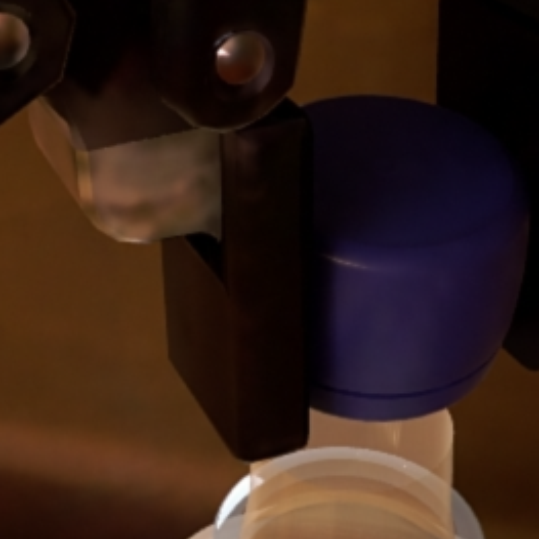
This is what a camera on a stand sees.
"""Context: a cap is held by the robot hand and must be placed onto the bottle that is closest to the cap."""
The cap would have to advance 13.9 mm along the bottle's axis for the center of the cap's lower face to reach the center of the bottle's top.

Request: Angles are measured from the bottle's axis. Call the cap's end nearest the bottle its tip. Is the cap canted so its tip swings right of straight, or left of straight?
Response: Left

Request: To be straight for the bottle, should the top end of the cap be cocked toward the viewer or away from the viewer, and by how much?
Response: Away from the viewer, 8.7°

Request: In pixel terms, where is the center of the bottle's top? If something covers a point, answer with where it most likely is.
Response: [352, 421]

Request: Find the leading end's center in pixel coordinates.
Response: [362, 324]

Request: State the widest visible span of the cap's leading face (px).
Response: 270

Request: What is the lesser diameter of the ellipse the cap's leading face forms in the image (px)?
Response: 185

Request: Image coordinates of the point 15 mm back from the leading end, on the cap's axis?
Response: [376, 218]

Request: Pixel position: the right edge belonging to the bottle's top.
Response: [454, 428]

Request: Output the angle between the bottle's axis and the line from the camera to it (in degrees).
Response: 50.3

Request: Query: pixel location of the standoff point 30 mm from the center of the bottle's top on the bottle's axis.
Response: [360, 195]

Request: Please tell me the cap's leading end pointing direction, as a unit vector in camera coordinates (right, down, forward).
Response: [-0.01, 0.79, 0.61]

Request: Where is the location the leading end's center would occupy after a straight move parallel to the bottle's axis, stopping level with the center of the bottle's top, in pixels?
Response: [358, 423]

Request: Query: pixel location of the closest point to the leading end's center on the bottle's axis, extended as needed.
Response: [355, 322]

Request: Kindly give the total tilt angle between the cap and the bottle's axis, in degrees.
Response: 9.5
